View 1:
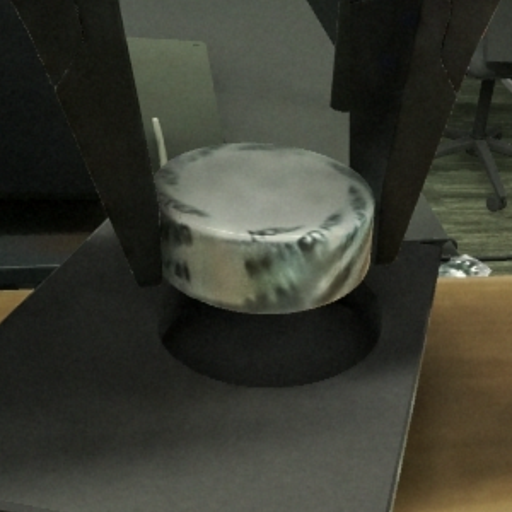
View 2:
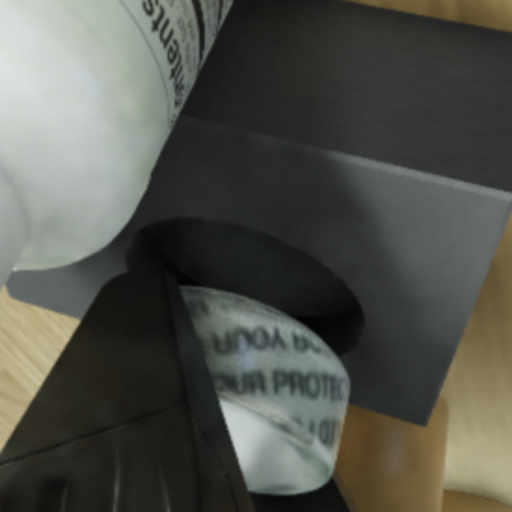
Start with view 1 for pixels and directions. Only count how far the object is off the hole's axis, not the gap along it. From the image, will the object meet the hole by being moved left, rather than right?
No
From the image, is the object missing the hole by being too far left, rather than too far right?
Yes
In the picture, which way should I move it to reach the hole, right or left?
right
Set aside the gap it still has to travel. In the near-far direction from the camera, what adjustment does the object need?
Move it nearer the camera.
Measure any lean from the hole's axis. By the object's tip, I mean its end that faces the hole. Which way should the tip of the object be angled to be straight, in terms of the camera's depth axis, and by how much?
Away from the camera, 2°
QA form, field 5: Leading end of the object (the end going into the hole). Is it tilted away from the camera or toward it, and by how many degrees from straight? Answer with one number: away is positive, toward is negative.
-2°
